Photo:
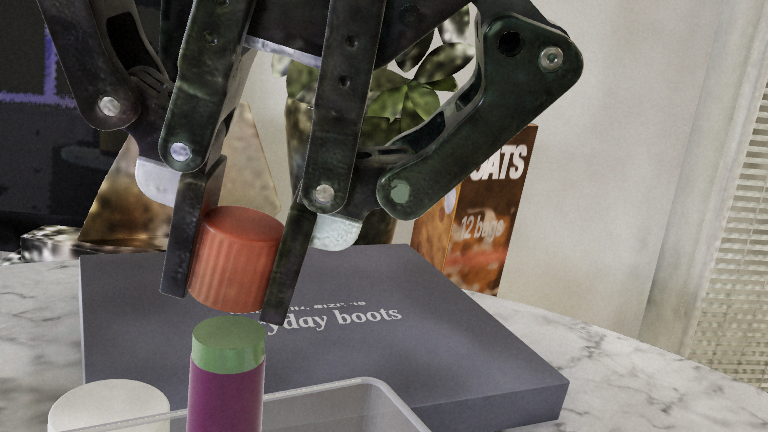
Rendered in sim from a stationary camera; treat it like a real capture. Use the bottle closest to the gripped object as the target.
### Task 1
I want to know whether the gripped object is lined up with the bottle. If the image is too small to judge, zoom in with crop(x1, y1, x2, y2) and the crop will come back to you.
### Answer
crop(120, 170, 350, 400)
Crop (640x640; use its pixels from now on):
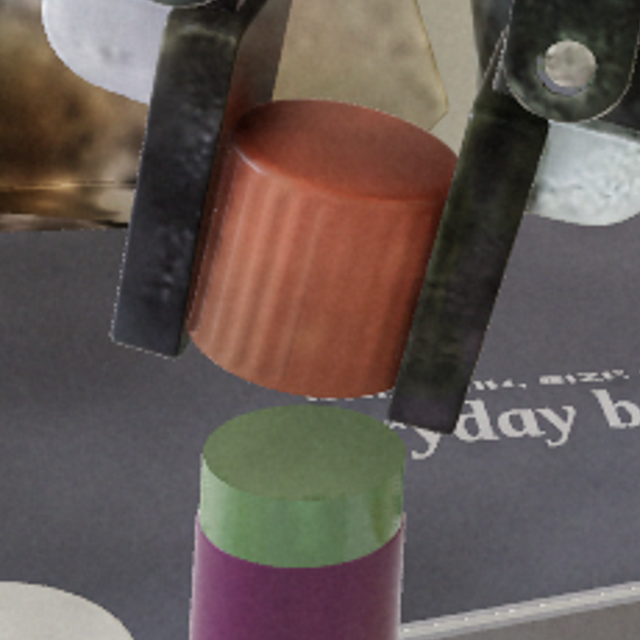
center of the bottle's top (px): (305, 450)
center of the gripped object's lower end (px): (304, 336)
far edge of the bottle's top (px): (308, 403)
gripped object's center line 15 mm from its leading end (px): (337, 206)
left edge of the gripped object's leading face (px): (184, 315)
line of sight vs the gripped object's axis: 60.8 degrees
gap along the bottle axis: 12.3 mm
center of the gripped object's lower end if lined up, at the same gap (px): (312, 342)
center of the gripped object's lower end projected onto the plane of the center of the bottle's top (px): (298, 443)
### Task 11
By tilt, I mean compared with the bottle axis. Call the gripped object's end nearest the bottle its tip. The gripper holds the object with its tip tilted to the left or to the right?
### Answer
The tip is tilted to the left.
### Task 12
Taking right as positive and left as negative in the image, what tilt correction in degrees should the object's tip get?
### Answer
9.7°
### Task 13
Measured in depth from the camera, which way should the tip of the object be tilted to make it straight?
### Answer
Toward the camera
